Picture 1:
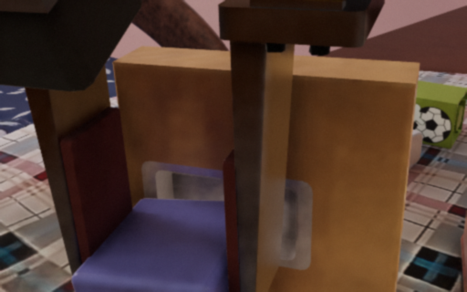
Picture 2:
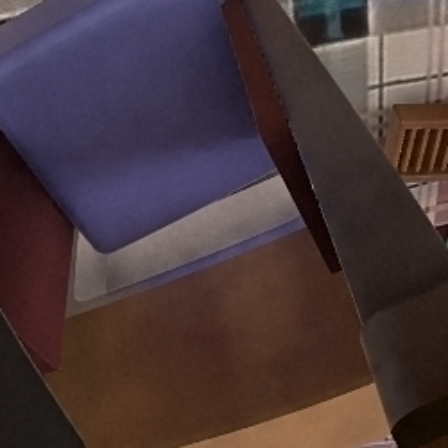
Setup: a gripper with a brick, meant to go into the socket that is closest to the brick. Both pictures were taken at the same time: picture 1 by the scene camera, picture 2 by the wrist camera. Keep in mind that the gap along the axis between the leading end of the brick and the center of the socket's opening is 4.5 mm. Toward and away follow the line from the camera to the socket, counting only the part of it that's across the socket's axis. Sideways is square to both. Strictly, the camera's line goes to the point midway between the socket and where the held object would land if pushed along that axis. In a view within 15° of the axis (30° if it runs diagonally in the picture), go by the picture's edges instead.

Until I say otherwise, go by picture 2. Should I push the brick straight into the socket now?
No. Turn the brick 7° clockwise, as seen from its rear end. Shift the brick 5.2 mm to the left. Then slide it straight in.
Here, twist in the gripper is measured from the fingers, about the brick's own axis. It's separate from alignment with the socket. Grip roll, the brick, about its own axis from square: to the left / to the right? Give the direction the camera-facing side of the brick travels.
Right
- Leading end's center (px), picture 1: [204, 225]
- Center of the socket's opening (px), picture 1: [224, 215]
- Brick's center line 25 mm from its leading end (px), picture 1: [168, 277]
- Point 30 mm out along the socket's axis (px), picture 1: [184, 273]
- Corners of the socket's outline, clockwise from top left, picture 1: [154, 169], [296, 188], [295, 261], [161, 238]
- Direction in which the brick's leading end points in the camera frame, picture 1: [0.33, -0.43, 0.84]
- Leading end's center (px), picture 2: [191, 181]
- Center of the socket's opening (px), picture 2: [179, 214]
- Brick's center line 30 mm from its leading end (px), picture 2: [109, 46]
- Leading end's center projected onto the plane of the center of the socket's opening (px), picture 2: [202, 198]
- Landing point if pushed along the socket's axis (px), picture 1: [209, 218]
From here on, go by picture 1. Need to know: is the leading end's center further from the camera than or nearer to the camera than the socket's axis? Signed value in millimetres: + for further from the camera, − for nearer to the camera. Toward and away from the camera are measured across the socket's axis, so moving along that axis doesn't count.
4.2
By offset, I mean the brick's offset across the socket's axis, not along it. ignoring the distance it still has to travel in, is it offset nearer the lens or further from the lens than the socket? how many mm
further from the lens, 4.2 mm
